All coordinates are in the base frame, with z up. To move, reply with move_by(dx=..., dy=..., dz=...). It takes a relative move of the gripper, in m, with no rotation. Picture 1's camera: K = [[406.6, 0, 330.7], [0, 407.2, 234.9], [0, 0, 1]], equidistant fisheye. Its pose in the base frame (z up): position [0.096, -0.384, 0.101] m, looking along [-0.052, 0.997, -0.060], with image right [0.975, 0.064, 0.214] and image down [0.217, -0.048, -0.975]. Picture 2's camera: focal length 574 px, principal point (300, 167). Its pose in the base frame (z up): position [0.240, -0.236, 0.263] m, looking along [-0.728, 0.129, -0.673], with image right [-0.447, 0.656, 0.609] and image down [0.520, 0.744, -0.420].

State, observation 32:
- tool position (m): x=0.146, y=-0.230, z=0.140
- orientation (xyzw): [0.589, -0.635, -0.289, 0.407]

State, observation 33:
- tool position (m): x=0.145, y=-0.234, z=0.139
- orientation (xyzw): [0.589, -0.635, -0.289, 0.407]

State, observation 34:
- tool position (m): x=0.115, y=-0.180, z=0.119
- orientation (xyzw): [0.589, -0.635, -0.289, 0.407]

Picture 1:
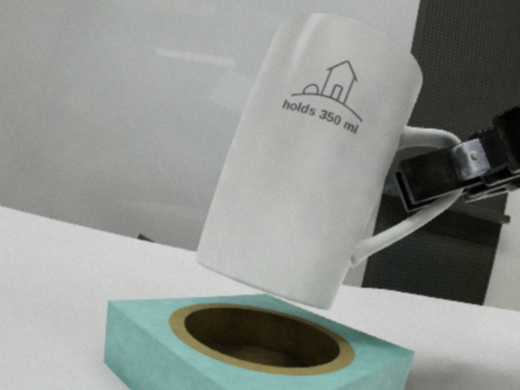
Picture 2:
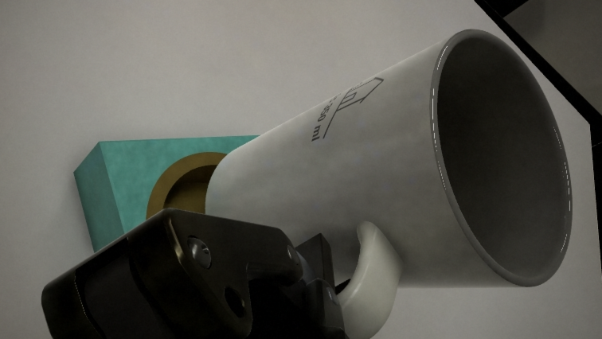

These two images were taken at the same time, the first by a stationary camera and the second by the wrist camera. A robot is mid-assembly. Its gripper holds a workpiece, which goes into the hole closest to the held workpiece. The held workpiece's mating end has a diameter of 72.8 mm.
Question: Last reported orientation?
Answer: [0.589, -0.635, -0.289, 0.407]

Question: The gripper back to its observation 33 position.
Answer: move_by(dx=0.030, dy=-0.054, dz=0.020)

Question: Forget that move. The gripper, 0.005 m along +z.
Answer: move_by(dx=0.000, dy=0.000, dz=0.005)
